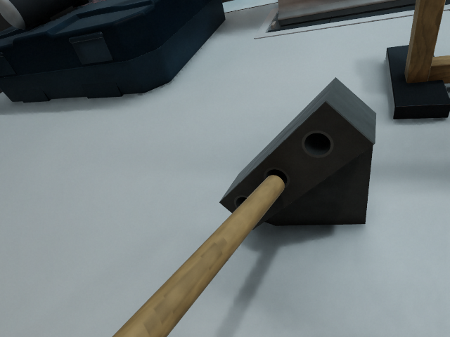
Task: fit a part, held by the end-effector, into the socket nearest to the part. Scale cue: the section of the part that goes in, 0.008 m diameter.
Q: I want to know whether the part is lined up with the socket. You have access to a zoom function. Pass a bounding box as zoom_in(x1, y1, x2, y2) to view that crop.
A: zoom_in(220, 130, 320, 230)
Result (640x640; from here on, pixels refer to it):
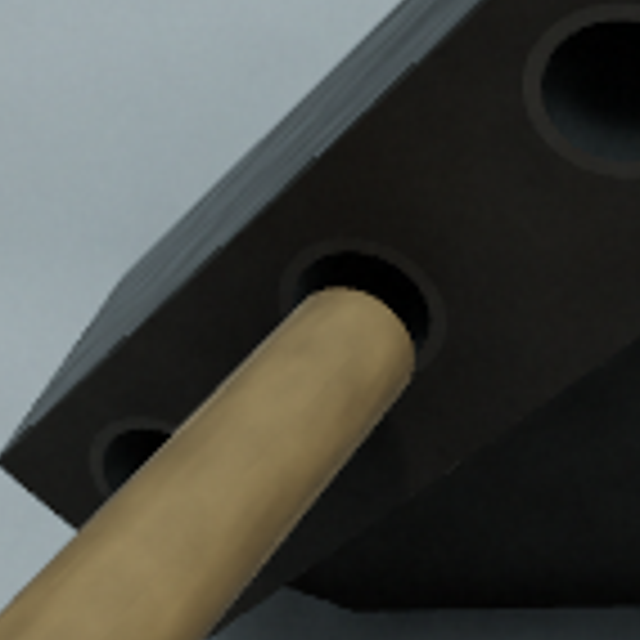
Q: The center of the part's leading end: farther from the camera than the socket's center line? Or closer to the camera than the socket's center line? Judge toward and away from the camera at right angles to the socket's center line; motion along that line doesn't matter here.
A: Closer
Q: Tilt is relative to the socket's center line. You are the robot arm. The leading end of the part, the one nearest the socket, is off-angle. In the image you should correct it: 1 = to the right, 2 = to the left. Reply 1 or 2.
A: 2
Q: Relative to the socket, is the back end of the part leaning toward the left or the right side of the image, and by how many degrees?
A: Toward the left side, 9 degrees
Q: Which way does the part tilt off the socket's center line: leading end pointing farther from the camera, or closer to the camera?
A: Farther
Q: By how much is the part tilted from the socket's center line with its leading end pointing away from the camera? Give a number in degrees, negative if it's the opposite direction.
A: 6
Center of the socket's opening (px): (360, 311)
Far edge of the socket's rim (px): (337, 359)
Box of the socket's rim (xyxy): [293, 252, 429, 368]
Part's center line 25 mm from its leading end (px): (173, 548)
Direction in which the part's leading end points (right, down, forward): [0.51, -0.38, 0.77]
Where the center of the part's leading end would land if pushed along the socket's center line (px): (378, 297)
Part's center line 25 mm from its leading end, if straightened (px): (222, 617)
